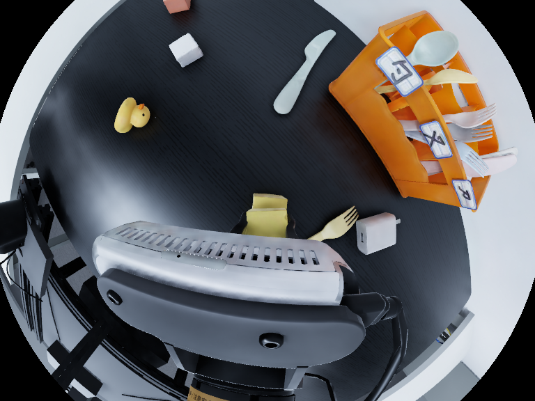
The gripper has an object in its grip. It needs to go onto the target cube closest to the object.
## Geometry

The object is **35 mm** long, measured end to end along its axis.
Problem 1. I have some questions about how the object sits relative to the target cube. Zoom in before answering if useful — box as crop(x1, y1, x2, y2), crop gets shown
crop(220, 170, 320, 270)
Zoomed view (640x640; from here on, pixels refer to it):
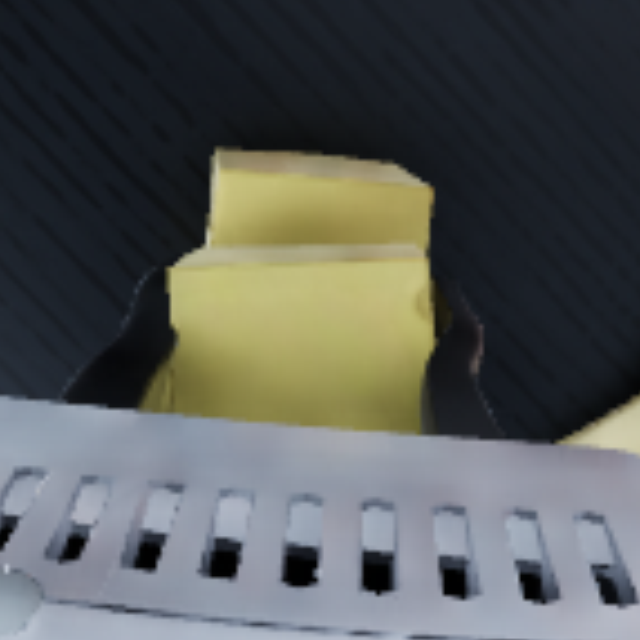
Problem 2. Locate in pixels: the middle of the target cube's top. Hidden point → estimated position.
(315, 283)
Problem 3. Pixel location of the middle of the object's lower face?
(312, 350)
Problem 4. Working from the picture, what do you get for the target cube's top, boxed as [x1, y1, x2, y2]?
[197, 166, 436, 395]
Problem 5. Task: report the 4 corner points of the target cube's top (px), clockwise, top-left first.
(217, 166), (436, 187), (409, 395), (197, 377)
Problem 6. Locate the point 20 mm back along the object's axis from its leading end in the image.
(309, 373)
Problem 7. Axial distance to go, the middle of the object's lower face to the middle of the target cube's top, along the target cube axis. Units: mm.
Unclear when looking along the axis: probably 0 to 20 mm. A look from the side would help.
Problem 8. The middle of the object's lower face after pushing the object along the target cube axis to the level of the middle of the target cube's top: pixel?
(310, 342)
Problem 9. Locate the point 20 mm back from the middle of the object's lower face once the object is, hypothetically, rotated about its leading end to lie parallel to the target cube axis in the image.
(322, 387)
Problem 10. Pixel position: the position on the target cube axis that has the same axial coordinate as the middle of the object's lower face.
(318, 290)
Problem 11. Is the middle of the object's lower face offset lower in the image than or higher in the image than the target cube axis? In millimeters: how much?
lower, 9.7 mm
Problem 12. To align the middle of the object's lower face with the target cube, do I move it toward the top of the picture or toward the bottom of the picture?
up
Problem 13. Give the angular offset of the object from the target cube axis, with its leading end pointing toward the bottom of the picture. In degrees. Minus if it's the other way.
+6
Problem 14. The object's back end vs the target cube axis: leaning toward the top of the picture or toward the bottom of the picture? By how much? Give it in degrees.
up, 6°
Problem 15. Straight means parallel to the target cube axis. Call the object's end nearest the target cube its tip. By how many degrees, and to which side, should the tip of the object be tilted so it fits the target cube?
5° to the left
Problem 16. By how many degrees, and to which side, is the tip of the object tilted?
5° to the right
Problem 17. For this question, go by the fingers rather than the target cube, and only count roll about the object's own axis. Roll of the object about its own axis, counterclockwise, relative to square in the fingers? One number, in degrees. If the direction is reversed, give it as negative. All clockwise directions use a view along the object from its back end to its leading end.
+7
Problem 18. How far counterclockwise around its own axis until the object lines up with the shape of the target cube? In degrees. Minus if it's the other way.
-7
